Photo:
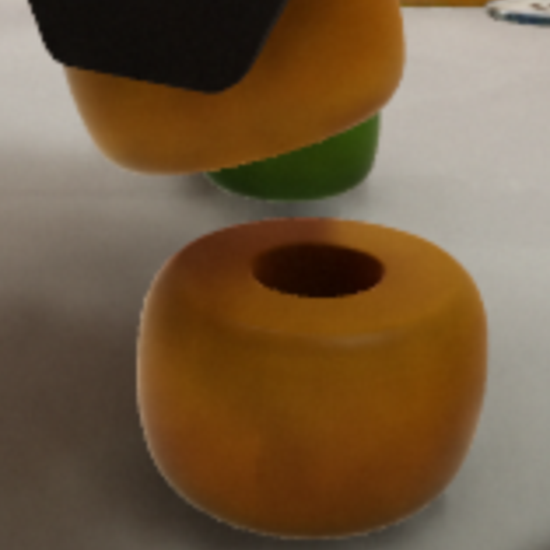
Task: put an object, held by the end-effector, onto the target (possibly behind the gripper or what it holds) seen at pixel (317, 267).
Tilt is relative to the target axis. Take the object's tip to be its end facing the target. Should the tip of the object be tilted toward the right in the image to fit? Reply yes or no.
no
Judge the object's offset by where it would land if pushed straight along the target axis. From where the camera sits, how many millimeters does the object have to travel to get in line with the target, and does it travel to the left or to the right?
5 mm, to the right
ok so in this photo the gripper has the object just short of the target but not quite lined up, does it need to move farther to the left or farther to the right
farther to the right
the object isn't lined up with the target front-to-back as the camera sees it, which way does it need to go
forward, toward the camera
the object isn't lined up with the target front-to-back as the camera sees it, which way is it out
back, away from the camera
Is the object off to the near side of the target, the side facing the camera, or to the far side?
far
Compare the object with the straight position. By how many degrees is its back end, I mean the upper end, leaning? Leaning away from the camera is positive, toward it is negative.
+4°
